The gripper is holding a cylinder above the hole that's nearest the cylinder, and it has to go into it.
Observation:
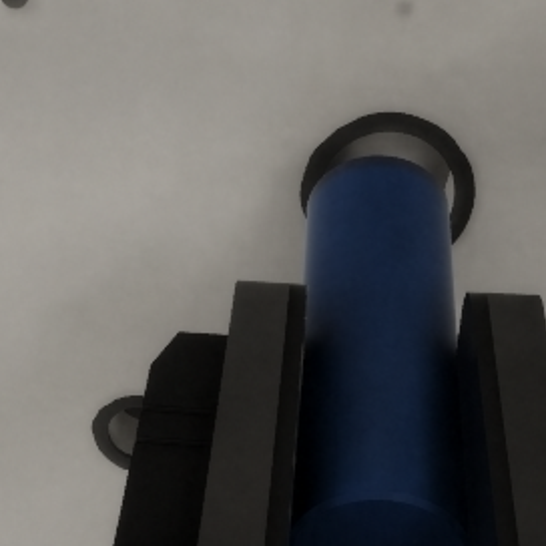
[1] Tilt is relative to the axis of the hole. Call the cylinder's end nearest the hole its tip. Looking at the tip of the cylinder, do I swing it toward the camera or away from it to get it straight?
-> Away
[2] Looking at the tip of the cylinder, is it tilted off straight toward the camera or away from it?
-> Toward
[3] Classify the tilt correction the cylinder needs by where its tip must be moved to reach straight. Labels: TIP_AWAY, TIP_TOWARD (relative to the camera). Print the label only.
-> TIP_AWAY
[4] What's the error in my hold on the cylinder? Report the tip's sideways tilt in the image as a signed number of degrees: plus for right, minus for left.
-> 1.9°
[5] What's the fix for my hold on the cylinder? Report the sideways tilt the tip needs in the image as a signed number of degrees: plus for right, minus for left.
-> -1.9°
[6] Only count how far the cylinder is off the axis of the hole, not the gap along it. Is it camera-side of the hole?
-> Yes.
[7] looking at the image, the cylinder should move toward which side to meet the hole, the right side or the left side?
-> the right side
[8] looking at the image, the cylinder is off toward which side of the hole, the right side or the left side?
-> the left side
